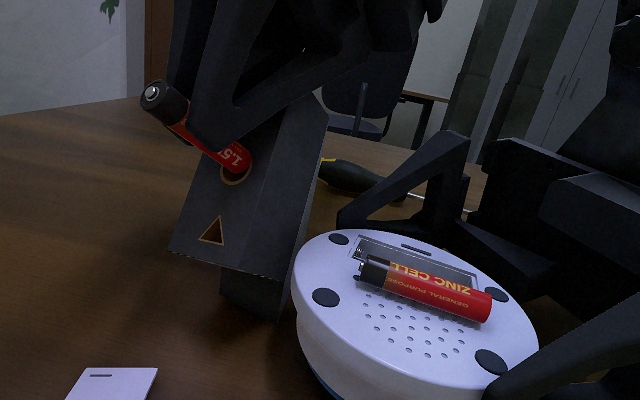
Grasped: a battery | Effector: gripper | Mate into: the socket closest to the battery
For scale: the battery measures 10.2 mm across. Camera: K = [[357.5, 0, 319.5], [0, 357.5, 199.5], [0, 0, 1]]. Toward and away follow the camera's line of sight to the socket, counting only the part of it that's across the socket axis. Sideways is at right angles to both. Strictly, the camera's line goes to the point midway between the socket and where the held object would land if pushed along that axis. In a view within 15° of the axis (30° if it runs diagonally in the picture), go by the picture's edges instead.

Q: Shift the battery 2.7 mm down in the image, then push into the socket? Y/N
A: Yes. It's already straight, so go ahead.
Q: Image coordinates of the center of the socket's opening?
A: (235, 167)
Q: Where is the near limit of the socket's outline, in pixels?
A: (245, 174)
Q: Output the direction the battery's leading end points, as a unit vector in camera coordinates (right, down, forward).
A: [0.37, 0.34, 0.86]
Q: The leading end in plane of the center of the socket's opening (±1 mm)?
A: yes
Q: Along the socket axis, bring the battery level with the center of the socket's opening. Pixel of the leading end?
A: (241, 162)
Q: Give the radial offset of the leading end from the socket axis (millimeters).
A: 2.8
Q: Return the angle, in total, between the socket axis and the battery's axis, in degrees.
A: 1
